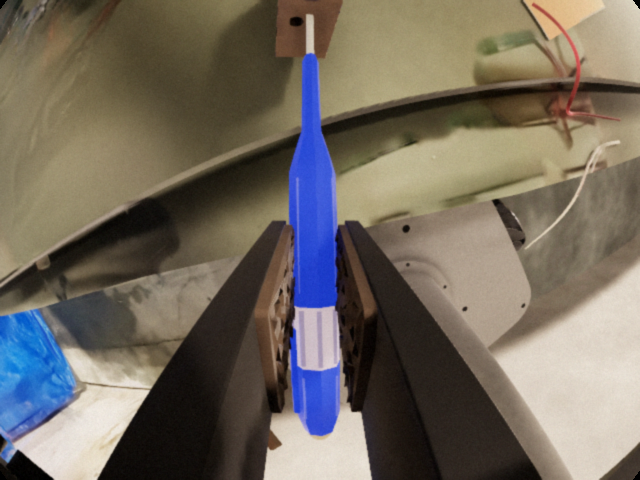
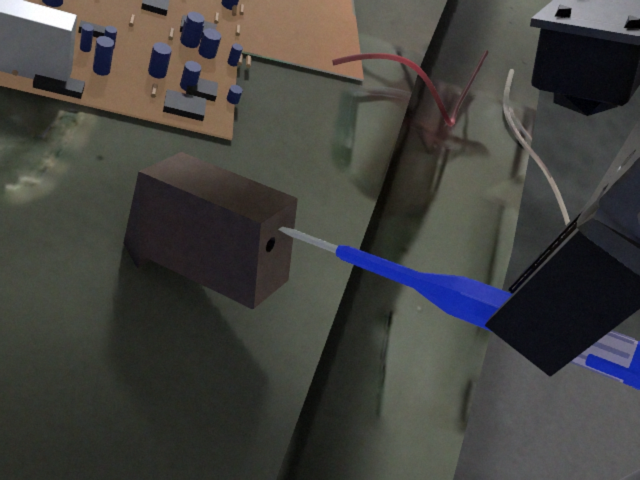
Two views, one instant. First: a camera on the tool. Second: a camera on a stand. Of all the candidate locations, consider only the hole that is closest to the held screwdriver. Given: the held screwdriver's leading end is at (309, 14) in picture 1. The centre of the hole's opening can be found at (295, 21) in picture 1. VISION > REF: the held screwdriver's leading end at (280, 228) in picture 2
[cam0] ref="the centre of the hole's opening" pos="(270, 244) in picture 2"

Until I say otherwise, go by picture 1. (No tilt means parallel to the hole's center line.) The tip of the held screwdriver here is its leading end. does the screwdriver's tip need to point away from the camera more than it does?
no
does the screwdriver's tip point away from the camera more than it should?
yes
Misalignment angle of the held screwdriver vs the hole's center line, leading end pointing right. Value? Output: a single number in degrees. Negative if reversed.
1
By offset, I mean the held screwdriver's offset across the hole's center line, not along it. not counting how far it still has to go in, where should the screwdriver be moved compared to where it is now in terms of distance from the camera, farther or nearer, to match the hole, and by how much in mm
farther, 4.9 mm
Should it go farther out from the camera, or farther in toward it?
Farther out from the camera, 4.9 mm.
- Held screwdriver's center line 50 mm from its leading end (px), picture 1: (311, 105)
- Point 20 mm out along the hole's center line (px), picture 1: (295, 53)
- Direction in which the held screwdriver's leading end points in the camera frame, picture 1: [-0.03, -1.00, 0.06]
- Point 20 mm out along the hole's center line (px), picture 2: (313, 263)
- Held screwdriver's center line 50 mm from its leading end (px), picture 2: (392, 270)
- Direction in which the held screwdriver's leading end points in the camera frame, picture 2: [-0.85, -0.32, 0.42]
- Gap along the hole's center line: 0.4 mm
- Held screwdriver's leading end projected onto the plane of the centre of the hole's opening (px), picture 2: (279, 227)
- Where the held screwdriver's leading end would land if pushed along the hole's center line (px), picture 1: (309, 13)
